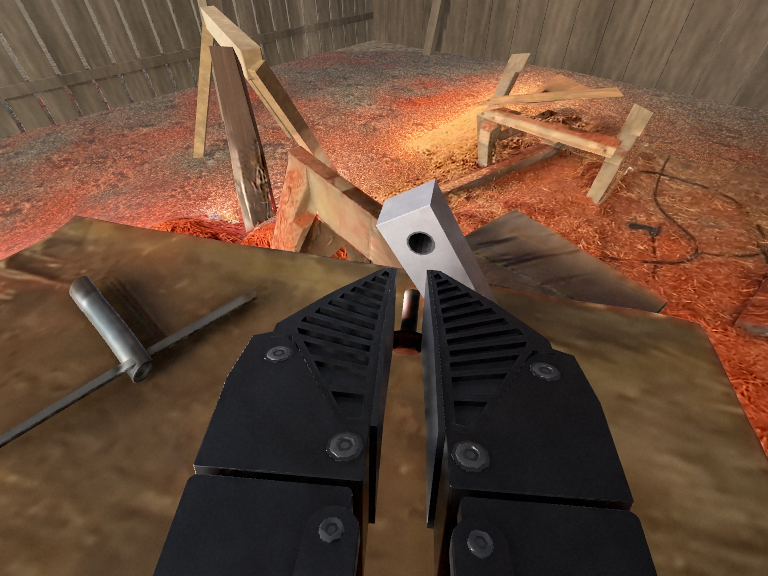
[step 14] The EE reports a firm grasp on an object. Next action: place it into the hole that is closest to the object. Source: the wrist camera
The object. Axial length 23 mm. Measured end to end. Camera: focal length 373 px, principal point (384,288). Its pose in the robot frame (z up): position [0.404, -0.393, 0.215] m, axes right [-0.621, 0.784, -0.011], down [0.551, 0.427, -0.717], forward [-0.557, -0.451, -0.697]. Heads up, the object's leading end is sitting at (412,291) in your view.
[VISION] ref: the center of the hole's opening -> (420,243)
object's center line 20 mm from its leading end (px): (408,345)
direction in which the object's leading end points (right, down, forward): [0.11, -0.89, 0.43]
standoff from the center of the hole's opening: 18.0 mm
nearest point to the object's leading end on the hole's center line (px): (414,274)
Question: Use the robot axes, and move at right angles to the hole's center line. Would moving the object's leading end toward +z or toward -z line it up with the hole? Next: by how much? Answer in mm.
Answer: +z, 8.1 mm
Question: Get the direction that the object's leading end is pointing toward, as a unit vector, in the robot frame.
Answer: [-0.80, -0.49, 0.34]
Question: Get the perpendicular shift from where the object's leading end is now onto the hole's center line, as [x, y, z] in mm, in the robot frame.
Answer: [-0.1, 0.2, 8.1]
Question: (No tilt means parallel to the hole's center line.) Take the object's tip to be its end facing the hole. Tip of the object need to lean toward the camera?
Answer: No
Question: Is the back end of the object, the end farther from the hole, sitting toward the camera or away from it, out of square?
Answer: Away from it
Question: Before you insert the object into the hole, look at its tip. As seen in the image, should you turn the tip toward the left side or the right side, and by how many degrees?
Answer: The right side, 6 degrees
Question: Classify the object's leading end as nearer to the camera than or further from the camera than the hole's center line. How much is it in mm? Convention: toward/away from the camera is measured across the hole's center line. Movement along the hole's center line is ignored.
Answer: further, 8.1 mm
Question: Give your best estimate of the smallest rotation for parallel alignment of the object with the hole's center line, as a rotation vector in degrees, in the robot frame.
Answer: [9, -18, -4]
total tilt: 20°
